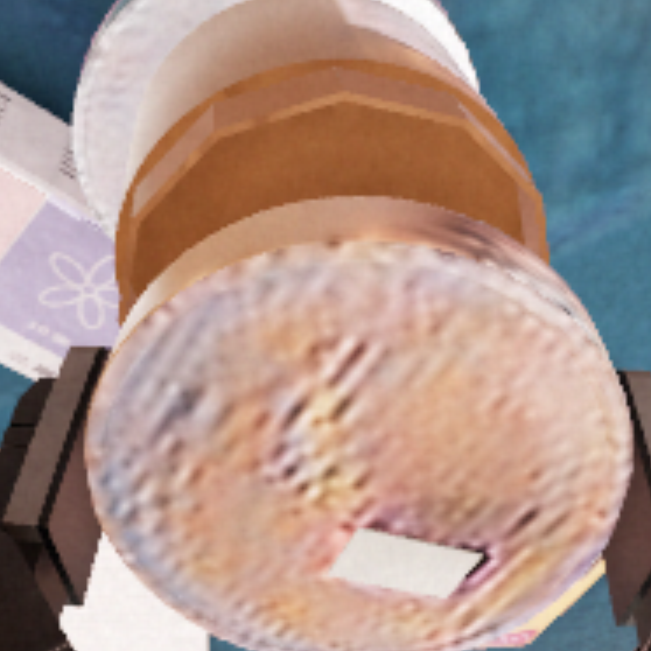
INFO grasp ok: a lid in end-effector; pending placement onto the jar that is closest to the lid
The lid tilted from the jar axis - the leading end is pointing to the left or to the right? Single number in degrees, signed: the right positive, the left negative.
7

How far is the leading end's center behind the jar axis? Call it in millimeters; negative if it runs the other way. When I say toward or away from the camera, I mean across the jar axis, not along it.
12.3

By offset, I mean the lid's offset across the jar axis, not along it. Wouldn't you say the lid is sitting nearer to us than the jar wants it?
No

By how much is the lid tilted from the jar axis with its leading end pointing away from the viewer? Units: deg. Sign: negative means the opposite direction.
11
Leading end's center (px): (358, 440)
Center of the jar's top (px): (341, 302)
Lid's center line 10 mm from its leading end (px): (358, 480)
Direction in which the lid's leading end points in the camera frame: [0.01, -0.56, 0.83]

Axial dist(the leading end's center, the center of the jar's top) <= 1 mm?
No
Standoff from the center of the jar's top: 20.7 mm
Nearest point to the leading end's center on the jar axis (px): (359, 383)
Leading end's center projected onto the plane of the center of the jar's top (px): (341, 358)
